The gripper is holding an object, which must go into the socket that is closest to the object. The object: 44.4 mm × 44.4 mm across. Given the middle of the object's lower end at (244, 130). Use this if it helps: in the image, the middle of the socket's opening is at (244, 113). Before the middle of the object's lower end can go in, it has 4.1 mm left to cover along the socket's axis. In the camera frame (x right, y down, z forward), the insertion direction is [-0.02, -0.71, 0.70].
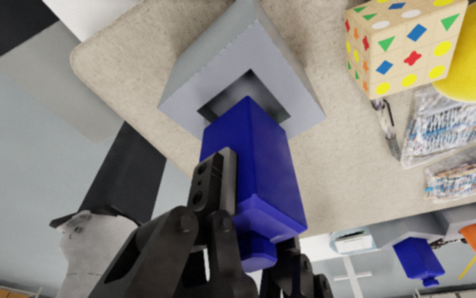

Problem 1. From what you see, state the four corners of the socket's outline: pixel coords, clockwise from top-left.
(195, 110), (250, 68), (291, 116), (240, 147)
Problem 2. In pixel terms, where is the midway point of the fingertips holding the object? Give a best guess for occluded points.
(249, 184)
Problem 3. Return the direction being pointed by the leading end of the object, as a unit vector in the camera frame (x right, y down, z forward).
[-0.01, -0.71, 0.70]
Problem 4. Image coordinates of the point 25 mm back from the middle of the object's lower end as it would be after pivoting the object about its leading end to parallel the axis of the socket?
(246, 154)
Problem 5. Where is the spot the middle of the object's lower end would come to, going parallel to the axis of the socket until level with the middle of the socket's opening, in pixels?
(244, 126)
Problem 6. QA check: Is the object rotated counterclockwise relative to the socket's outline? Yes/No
Yes
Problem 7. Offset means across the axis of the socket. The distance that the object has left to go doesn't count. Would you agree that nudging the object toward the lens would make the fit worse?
No
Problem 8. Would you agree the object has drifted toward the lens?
No
